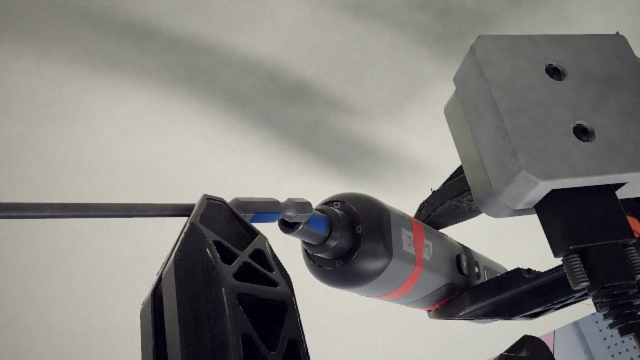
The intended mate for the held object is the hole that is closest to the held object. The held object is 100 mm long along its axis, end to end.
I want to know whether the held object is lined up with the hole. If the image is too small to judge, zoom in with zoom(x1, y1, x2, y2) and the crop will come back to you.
zoom(200, 120, 360, 280)
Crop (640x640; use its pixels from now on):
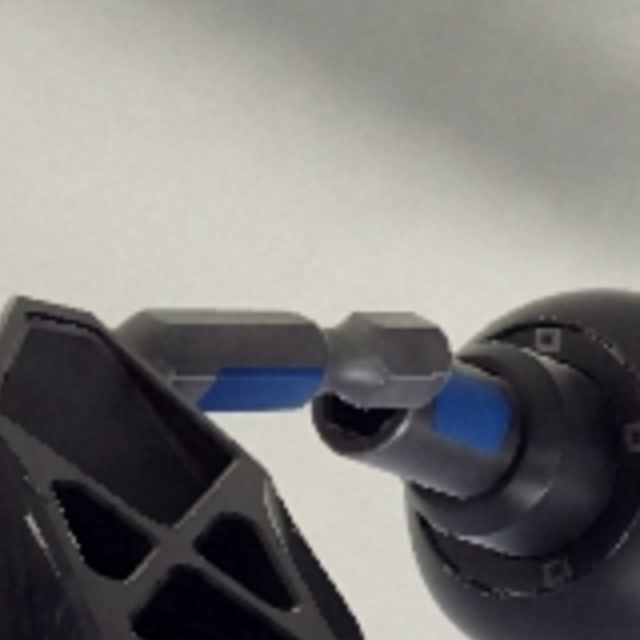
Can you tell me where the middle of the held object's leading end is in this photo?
(428, 359)
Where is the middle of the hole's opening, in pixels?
(361, 392)
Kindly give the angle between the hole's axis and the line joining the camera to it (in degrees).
38°
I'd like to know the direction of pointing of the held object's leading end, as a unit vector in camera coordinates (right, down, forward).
[0.73, 0.03, 0.68]
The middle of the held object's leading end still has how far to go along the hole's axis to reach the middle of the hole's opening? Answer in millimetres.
3.7 mm
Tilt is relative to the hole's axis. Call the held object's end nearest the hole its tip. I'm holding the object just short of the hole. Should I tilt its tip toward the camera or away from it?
Away from the camera.
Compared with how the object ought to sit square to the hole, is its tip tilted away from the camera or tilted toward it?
Toward it
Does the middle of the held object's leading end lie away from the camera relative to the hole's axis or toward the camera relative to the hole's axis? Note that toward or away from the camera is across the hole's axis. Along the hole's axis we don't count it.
Toward
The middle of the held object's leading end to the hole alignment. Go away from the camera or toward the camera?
Away
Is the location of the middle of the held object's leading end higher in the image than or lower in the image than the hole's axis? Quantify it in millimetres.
Higher, 4.2 mm
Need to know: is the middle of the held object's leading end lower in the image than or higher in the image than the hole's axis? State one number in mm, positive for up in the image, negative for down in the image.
4.2
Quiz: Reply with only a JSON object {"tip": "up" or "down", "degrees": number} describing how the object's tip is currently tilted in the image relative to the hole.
{"tip": "up", "degrees": 17}
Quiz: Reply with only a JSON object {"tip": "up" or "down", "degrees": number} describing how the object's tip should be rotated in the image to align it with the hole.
{"tip": "down", "degrees": 17}
